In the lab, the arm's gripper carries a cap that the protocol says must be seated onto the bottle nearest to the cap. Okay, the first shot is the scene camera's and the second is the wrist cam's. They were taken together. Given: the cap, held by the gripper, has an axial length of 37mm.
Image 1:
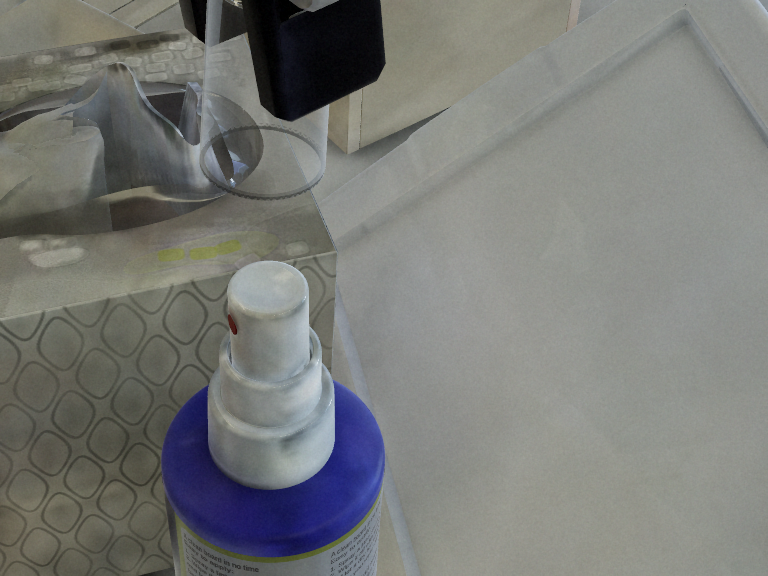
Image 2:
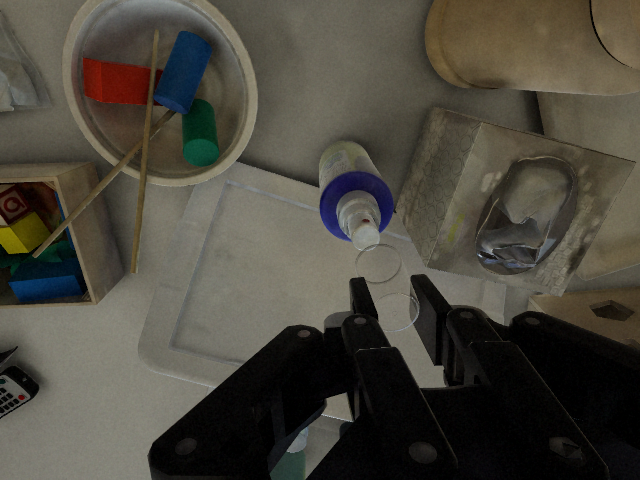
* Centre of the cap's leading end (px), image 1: [262, 162]
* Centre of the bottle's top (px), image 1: [267, 286]
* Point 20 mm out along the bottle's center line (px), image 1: [265, 211]
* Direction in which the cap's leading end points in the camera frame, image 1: [-0.10, 0.75, 0.65]
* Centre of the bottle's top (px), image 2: [365, 238]
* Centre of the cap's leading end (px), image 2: [378, 264]
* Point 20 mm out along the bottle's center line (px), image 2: [370, 253]
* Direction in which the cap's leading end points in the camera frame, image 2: [-0.04, -0.48, 0.88]
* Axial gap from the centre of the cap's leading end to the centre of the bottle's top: 29.6 mm
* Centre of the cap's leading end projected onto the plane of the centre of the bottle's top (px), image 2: [370, 240]
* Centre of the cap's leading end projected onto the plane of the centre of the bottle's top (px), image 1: [266, 275]

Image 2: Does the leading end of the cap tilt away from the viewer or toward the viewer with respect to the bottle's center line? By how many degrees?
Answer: Toward, 6°

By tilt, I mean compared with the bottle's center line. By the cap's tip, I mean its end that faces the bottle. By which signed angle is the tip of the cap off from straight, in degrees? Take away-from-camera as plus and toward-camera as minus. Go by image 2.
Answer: -6°

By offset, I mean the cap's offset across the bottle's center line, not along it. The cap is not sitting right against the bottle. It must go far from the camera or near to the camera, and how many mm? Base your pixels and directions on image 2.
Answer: Near to the camera, by 2.0 mm.
